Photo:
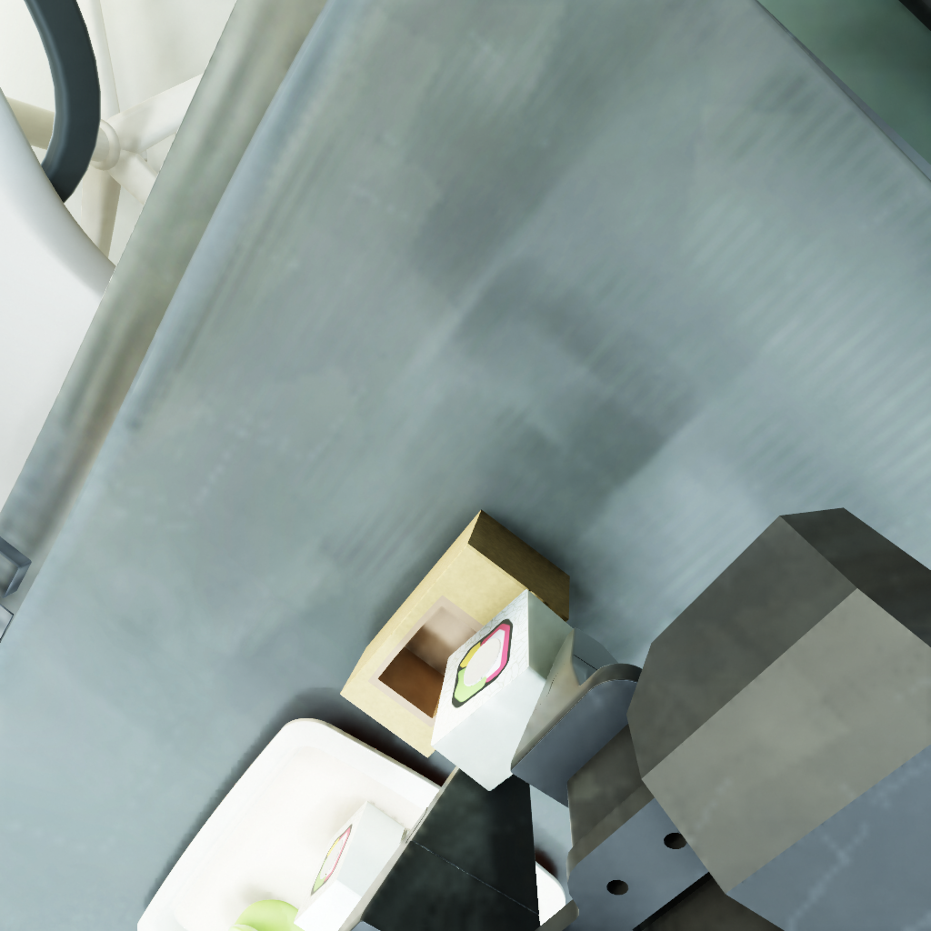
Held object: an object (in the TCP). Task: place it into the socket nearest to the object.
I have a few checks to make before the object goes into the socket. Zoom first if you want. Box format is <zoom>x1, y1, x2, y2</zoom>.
<zoom>320, 360, 870, 910</zoom>
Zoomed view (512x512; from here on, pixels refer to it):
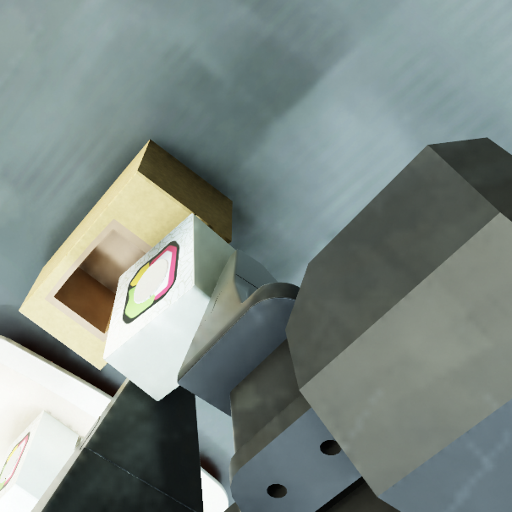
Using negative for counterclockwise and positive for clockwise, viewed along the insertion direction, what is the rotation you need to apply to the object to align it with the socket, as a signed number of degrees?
-6°
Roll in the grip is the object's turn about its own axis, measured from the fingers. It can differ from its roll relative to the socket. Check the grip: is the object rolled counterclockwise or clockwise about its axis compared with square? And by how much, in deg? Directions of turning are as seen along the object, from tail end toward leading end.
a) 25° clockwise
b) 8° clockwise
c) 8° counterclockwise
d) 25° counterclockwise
b
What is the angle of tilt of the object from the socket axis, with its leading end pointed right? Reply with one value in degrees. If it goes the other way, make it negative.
-5
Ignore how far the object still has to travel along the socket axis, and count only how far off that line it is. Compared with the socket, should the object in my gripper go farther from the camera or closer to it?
It should go farther from the camera.
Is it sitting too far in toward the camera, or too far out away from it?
Too far in toward the camera
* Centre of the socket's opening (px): (108, 283)
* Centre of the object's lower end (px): (177, 264)
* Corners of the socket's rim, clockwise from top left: (111, 228), (168, 269), (105, 334), (52, 296)
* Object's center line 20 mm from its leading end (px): (175, 304)
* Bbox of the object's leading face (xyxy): [119, 211, 238, 312]
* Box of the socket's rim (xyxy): [52, 228, 168, 334]
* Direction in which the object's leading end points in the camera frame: [0.10, -0.32, 0.94]
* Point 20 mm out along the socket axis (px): (94, 322)
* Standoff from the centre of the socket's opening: 3.5 mm
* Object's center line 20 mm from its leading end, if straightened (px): (170, 303)
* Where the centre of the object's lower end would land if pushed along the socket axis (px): (178, 258)
